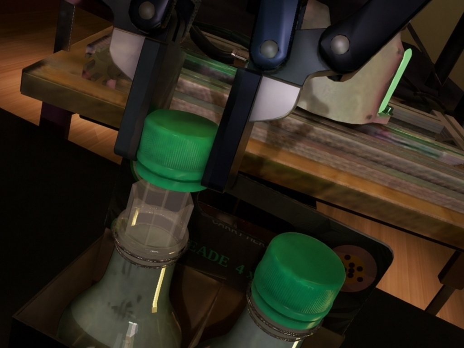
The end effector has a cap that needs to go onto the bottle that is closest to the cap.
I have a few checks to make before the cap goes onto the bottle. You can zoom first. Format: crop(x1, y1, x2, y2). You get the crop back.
crop(80, 120, 240, 280)
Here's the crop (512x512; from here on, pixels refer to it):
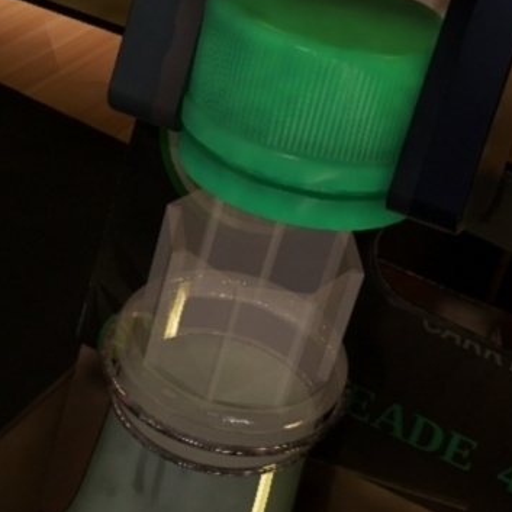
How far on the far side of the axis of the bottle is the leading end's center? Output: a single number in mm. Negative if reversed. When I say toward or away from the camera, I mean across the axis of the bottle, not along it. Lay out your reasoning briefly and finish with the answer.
Leading end at [300, 172], bottle at [266, 239]
Gap along the axis ≈ 6.4 mm
Pushed straight on, it lands at [285, 223]
Its miss has a component of 21.0 px further from the camera
Scale that way ≈ 5.29 px/mm
Offset = 21.0 / 5.29 = 4.0 mm
So: 4.0
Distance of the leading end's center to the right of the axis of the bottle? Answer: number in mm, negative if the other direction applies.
1.4
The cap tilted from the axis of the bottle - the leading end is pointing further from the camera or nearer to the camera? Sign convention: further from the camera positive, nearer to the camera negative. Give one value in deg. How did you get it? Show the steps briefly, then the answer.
If it were straight, the cap would be seen about 60° from end-on
It's seen about 66° from end-on
Its rear end leans 66 - 60 = 6° further from the camera, so its leading end points nearer to the camera
So: -6
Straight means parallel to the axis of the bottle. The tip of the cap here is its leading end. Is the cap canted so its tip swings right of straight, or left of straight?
Right
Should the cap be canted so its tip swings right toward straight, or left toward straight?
Left
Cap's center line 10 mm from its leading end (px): [321, 82]
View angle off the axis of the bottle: 57 deg
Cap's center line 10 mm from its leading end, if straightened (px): [326, 88]
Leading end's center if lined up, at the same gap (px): [281, 187]
